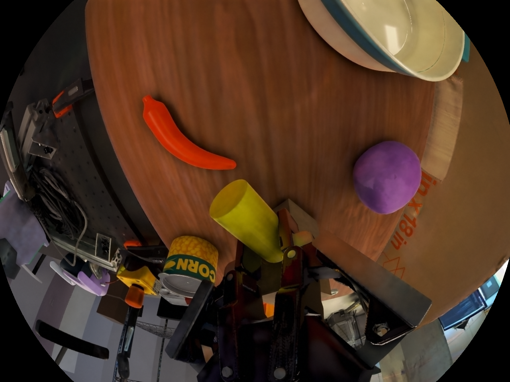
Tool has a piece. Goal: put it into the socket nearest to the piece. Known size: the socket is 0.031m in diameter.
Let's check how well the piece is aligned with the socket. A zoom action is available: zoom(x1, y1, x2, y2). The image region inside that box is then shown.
zoom(170, 160, 360, 350)
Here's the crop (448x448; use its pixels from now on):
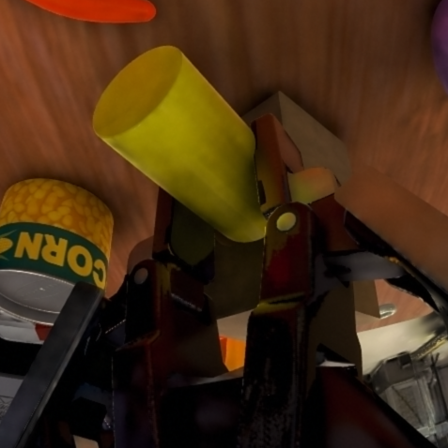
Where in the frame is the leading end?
(254, 201)
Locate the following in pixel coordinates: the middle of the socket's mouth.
(241, 205)
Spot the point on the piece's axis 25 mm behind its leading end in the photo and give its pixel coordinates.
(212, 163)
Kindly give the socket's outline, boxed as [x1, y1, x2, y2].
[211, 167, 274, 246]
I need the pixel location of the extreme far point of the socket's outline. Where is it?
(219, 193)
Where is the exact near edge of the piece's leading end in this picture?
(286, 219)
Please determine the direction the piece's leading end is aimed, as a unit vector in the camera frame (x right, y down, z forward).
[0.58, 0.64, 0.50]
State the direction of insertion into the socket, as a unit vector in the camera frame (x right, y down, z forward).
[0.73, 0.54, 0.41]
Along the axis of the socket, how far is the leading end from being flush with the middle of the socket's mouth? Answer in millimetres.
5 mm
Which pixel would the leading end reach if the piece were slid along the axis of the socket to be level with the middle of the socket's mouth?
(265, 207)
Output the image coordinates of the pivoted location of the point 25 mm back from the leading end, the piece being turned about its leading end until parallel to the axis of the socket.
(198, 169)
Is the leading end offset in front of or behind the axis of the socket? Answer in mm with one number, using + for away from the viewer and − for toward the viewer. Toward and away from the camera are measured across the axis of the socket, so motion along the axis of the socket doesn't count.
-12
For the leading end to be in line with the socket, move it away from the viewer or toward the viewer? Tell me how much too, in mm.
12 mm away
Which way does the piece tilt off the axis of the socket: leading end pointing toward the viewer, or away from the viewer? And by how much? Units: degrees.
9° away
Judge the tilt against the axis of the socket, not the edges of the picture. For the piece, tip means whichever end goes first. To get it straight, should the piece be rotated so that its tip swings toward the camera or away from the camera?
Toward the camera
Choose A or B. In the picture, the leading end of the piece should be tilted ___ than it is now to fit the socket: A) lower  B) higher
B
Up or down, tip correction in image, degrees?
Up 8°
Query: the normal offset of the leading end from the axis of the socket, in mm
13
